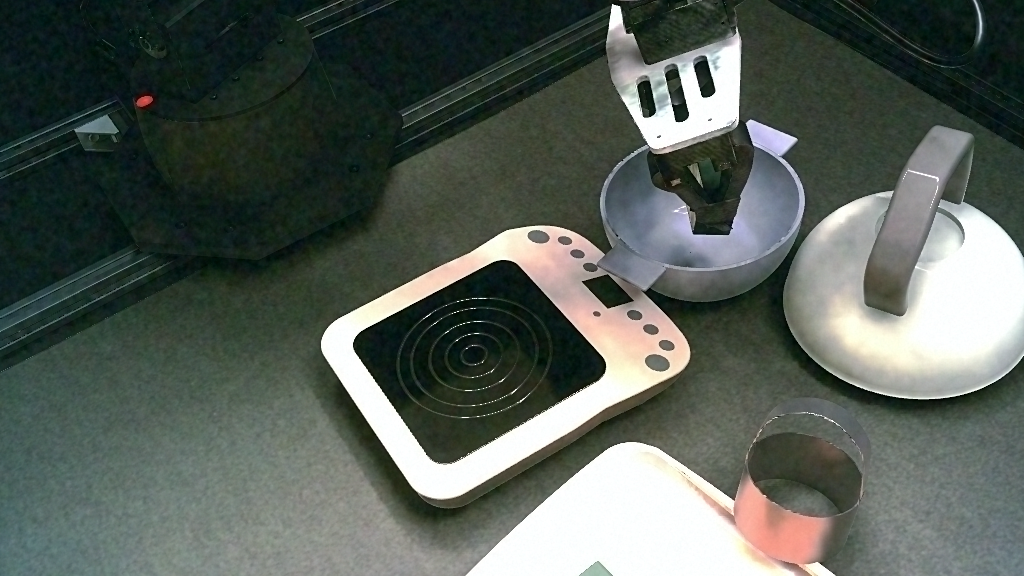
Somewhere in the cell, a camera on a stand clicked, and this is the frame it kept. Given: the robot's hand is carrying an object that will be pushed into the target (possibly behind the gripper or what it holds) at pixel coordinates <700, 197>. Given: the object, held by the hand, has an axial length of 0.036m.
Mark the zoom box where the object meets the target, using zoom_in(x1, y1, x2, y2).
zoom_in(480, 0, 900, 420)
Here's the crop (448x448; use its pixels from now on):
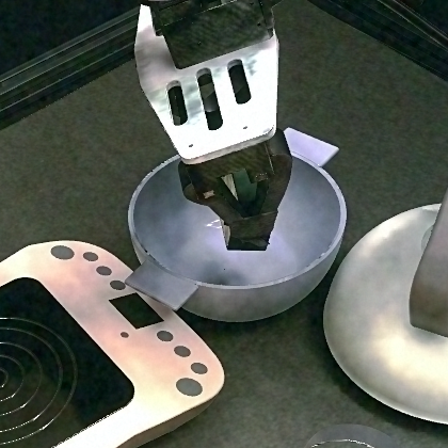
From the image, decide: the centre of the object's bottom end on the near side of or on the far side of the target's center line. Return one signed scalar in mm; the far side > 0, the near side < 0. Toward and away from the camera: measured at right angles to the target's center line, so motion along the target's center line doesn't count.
-18.5
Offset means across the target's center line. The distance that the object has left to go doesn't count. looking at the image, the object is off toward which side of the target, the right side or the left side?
the right side
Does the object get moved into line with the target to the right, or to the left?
left
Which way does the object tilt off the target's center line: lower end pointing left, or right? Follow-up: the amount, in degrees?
Left, 10°
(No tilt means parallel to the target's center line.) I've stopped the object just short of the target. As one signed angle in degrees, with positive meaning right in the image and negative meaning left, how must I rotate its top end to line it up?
-10°
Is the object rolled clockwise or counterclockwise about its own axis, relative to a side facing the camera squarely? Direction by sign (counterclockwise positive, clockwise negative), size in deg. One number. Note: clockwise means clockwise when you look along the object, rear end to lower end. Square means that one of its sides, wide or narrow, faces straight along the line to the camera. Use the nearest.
19
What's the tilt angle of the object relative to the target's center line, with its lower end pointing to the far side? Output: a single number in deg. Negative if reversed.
-2
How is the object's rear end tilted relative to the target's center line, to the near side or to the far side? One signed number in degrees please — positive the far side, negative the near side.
2
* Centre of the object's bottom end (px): (241, 229)
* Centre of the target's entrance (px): (235, 210)
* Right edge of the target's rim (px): (341, 209)
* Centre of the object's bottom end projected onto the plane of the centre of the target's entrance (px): (241, 232)
